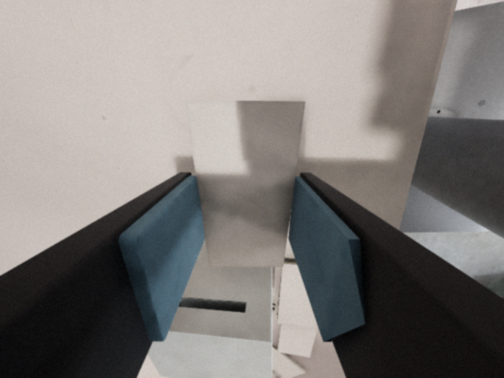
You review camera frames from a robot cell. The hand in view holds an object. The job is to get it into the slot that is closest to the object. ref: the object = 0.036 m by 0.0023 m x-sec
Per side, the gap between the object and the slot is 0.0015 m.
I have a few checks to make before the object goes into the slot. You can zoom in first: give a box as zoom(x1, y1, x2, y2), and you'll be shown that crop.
zoom(80, 30, 390, 340)
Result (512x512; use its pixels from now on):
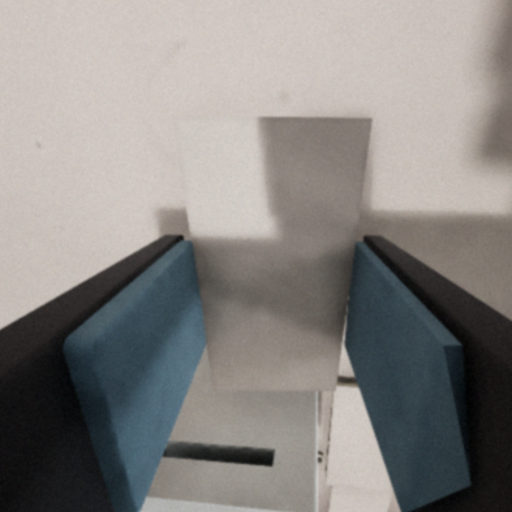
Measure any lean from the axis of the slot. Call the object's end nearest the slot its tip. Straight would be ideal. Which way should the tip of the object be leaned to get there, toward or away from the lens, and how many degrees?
Toward the lens, 3°
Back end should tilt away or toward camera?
away
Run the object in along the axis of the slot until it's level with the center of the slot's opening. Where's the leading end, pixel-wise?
(279, 440)
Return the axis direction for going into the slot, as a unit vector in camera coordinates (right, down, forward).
[0.05, 0.91, 0.42]
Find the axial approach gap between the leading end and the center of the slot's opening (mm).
24 mm
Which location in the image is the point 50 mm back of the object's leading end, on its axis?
(273, 229)
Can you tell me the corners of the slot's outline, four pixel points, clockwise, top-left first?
(161, 439), (275, 449), (272, 466), (153, 456)
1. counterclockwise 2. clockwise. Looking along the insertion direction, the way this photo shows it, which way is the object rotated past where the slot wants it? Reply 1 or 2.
1
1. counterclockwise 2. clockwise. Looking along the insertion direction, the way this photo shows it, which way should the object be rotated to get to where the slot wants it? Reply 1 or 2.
2
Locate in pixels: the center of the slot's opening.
(214, 452)
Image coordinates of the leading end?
(274, 387)
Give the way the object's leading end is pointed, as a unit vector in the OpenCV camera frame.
[-0.01, 0.89, 0.45]
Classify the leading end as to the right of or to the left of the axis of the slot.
Right
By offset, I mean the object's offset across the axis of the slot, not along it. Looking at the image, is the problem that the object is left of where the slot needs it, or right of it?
It's right of it.
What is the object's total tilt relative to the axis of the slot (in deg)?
4°
